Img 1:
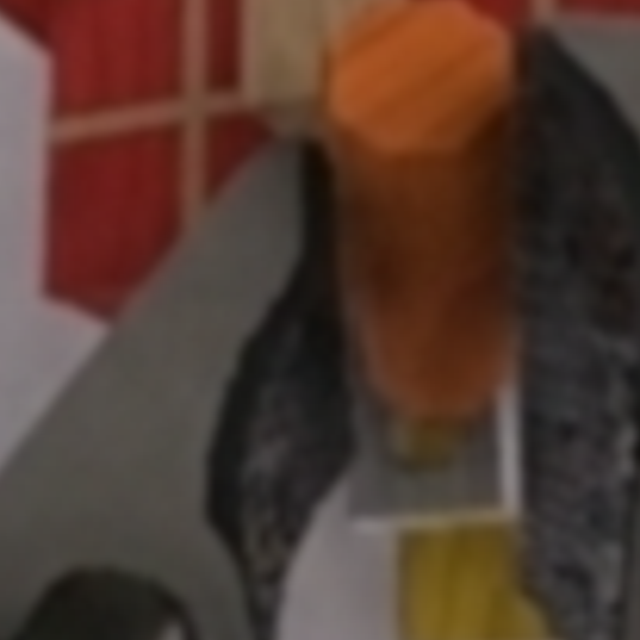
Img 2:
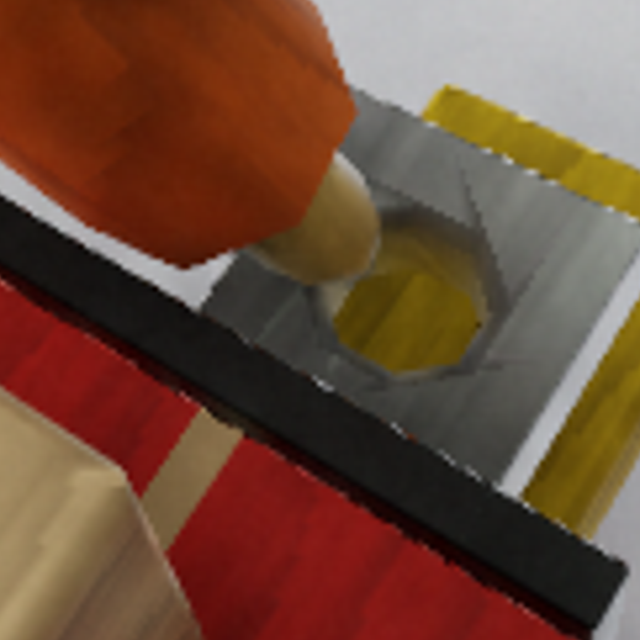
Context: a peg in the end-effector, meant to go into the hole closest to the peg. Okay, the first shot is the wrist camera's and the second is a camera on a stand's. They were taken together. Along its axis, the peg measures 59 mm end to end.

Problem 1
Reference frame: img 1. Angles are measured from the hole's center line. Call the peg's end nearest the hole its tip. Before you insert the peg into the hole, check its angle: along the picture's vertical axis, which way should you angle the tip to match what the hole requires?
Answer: Up

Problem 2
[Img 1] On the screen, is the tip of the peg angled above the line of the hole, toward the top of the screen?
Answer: No

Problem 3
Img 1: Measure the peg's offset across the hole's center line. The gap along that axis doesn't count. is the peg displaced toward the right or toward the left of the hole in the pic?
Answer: toward the right

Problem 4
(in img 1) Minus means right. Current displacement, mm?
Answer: -3.0 mm

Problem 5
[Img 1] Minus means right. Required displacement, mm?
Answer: 3.0 mm

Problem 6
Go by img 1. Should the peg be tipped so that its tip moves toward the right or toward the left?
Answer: Its tip should move toward the right.
